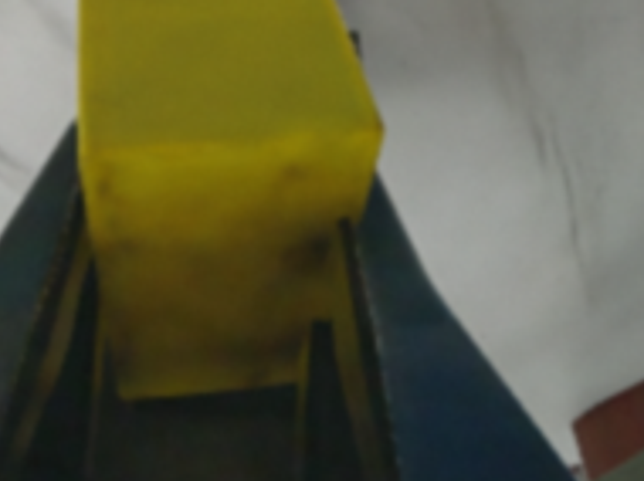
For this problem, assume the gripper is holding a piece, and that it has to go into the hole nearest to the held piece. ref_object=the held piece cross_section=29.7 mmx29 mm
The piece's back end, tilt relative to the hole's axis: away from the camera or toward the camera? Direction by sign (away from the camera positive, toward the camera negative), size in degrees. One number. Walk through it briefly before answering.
If it were straight, the piece would be seen about 22° from end-on
It's seen about 29° from end-on
Its back end leans 29 - 22 = 7° away from the camera, so its leading end points toward the camera
=> 7

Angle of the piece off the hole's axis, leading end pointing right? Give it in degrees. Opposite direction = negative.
1

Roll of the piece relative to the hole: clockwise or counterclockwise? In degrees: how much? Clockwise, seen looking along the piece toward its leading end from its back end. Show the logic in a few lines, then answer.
Across its leading end, its midline runs from (113, 320) to (297, 302)
Matched to the hole, that would run from (113, 308) to (298, 314)
So it's rolled about 9° counterclockwise
=> 9 degrees counterclockwise

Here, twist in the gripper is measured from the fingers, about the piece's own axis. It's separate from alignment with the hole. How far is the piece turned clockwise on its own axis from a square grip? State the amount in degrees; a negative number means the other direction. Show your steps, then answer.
Across its leading end, its midline runs from (113, 320) to (297, 302)
Square in the fingers, that would run from (113, 307) to (298, 314)
So it's rolled about 9° counterclockwise
=> -9

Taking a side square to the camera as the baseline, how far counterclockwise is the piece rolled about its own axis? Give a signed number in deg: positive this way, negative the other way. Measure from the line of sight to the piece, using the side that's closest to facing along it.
9

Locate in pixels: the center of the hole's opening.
(231, 327)

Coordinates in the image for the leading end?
(206, 312)

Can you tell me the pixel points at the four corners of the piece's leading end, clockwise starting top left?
(109, 246), (281, 231), (314, 381), (117, 401)

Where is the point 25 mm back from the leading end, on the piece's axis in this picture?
(210, 224)

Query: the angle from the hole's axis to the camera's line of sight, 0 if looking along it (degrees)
21

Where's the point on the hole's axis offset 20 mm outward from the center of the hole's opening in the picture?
(238, 279)

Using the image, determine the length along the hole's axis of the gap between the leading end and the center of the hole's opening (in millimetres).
6.9

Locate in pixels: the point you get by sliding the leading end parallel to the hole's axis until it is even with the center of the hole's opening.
(205, 327)

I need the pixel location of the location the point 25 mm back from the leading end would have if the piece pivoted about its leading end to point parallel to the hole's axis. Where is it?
(211, 244)
